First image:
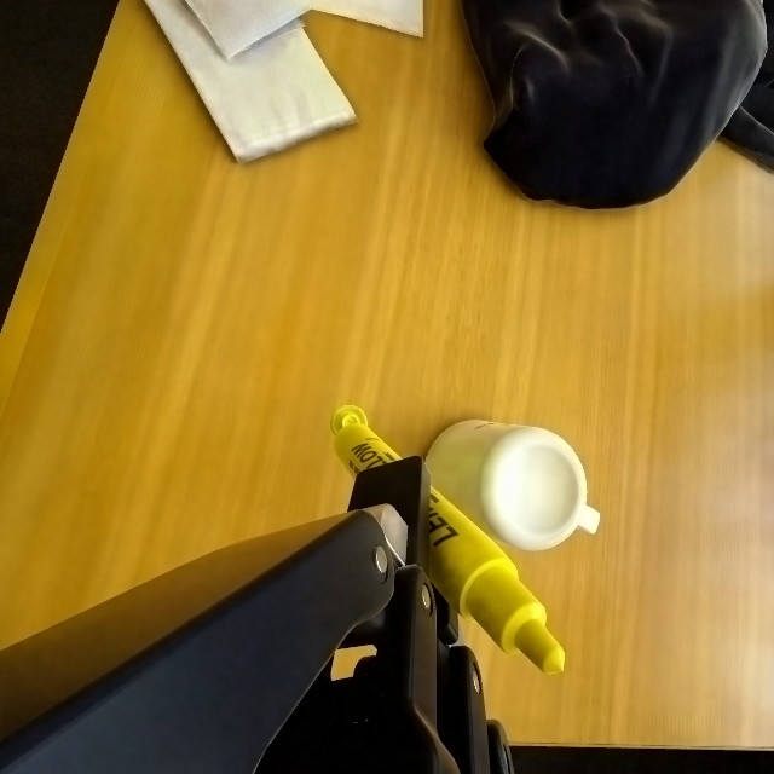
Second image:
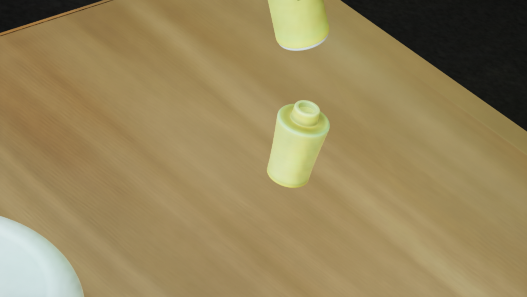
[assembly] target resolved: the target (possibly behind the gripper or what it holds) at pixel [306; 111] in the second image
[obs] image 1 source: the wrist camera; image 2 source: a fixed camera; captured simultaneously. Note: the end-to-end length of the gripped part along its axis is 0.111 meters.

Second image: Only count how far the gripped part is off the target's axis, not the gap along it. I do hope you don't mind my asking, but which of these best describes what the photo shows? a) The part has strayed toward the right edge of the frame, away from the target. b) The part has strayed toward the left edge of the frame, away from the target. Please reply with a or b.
b
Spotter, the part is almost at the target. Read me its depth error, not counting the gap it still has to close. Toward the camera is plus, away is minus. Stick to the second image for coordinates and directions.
-6 mm
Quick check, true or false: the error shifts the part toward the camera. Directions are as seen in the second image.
False
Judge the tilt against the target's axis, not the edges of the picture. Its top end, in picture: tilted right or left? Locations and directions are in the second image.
left
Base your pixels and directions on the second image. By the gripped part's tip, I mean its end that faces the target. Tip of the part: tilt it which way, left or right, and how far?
24° to the left
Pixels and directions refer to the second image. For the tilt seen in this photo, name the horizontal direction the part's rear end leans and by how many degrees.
Left, 24°
